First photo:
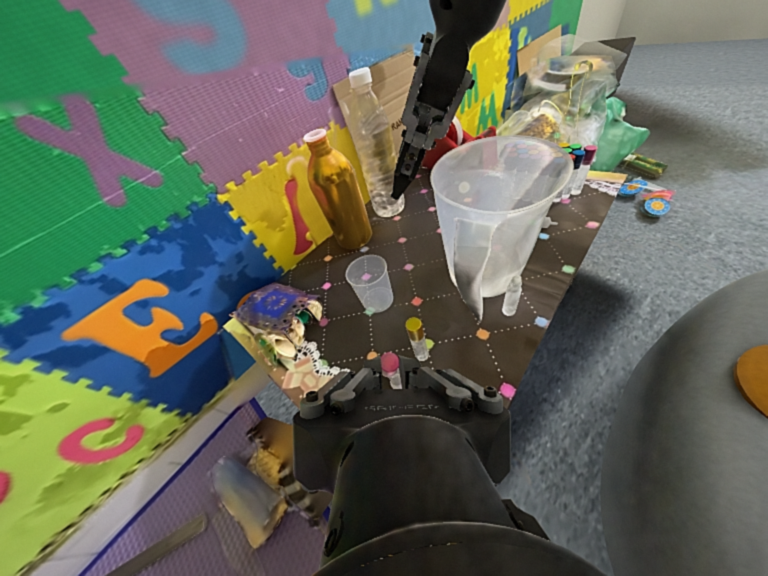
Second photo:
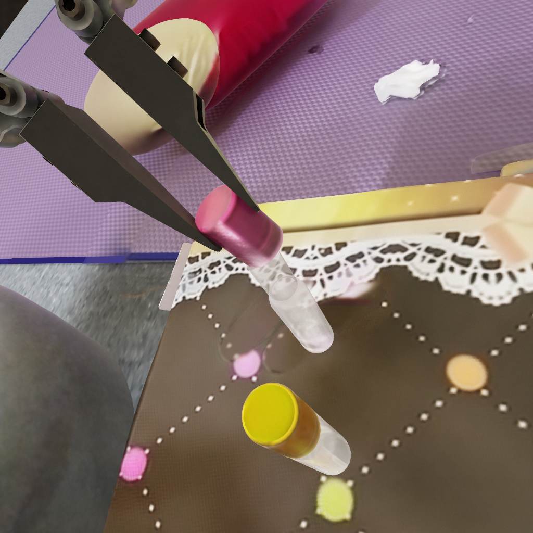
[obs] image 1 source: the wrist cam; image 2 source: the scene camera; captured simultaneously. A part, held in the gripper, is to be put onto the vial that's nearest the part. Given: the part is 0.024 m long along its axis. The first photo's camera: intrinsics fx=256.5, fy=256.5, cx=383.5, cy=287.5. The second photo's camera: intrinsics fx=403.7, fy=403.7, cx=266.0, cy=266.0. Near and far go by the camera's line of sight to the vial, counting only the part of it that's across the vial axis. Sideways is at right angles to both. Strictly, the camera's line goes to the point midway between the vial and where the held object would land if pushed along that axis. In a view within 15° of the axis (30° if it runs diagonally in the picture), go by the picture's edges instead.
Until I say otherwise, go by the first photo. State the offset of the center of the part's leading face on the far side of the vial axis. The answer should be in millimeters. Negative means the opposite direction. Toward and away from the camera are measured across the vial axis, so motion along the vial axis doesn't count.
2.1
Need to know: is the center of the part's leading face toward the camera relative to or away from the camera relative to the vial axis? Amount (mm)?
2.1 mm away
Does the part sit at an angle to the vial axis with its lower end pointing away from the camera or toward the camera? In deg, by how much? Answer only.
16 degrees away
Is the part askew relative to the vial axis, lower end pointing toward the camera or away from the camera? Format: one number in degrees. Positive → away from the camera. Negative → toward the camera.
16
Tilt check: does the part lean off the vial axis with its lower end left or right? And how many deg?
8 degrees left
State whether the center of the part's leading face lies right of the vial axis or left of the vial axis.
Left
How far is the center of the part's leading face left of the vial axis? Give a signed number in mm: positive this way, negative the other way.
1.9
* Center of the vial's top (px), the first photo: [392, 371]
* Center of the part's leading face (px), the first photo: [388, 367]
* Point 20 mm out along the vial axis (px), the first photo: [388, 362]
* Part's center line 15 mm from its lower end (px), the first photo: [389, 364]
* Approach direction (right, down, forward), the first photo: [0.23, 0.63, 0.75]
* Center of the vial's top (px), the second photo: [262, 258]
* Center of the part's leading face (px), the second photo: [263, 245]
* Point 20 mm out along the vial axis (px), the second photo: [238, 224]
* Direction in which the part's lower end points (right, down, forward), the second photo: [0.62, 0.46, 0.63]
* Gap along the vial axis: 6.3 mm
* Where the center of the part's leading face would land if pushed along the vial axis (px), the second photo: [269, 255]
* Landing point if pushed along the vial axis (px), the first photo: [389, 370]
